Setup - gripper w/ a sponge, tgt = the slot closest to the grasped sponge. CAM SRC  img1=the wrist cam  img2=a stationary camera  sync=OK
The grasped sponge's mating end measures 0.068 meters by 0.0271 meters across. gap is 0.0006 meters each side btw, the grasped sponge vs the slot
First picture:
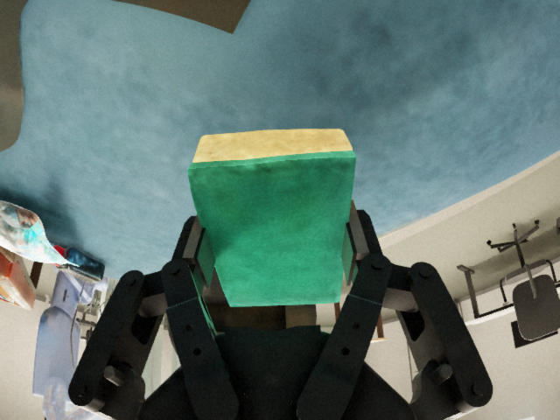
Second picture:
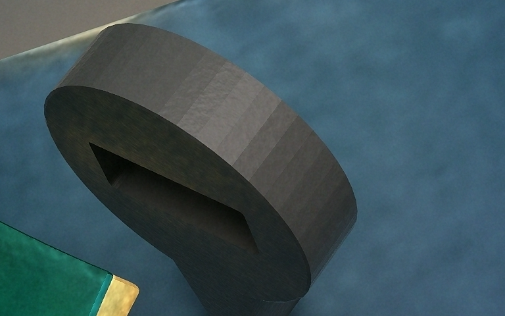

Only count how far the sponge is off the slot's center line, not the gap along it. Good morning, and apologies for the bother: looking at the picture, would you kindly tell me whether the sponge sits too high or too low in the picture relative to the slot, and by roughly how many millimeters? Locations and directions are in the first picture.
Too high, by 10 mm
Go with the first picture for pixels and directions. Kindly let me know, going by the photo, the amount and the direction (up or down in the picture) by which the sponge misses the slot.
Up, 10 mm
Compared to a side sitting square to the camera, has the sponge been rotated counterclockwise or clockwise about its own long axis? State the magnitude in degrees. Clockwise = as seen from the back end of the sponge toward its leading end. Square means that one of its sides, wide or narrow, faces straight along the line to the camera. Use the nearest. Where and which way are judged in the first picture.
Clockwise, 4.4°
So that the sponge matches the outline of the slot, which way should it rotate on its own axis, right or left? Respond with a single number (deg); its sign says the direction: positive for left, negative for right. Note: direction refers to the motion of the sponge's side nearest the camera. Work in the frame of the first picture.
-0.9
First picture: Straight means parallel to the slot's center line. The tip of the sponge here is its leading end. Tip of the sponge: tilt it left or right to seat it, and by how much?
Left by 1.9°
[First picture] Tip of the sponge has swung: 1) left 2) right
2
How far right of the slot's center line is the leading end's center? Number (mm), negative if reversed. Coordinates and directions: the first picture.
34
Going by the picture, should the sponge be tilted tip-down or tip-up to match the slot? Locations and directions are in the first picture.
tip-up
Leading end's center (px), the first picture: [283, 289]
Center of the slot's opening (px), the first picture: [238, 313]
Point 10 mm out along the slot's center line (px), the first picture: [236, 311]
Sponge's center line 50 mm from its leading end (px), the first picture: [277, 233]
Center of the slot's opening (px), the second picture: [174, 199]
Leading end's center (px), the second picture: [53, 245]
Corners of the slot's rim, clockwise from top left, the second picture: [87, 141], [243, 213], [261, 258], [110, 186]
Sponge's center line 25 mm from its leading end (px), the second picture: [22, 308]
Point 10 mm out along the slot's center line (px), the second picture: [157, 220]
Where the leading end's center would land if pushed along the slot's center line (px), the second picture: [106, 178]
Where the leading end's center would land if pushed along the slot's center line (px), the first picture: [284, 301]
